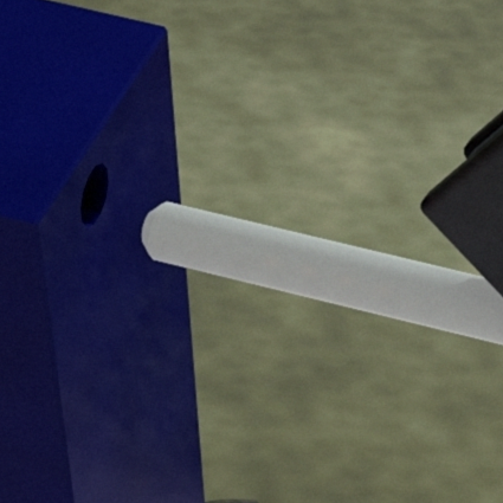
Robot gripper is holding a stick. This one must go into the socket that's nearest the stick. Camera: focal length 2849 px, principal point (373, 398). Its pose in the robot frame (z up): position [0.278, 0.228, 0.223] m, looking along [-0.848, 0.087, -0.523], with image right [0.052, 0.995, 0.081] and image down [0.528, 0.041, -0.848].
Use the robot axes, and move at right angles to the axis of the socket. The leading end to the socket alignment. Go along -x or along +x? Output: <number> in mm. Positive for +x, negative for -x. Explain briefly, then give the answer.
Move down in the image ≈ -2.2 mm, along [0.46, -0.19, -0.86]
Move farther from the camera ≈ 0.2 mm, along [-0.80, 0.33, -0.50]
x: -2.2 × 0.46 + 0.2 × -0.8 = -1.2 mm
Answer: -1.2
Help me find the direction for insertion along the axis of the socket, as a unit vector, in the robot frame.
[-0.39, -0.92, 0.00]
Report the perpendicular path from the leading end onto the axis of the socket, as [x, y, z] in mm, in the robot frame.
[-1.2, 0.5, 1.8]
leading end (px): (148, 227)
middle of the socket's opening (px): (94, 195)
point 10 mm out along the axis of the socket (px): (172, 214)
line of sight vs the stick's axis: 70°
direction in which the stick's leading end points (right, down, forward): [-0.94, -0.24, 0.26]
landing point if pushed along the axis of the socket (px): (89, 213)
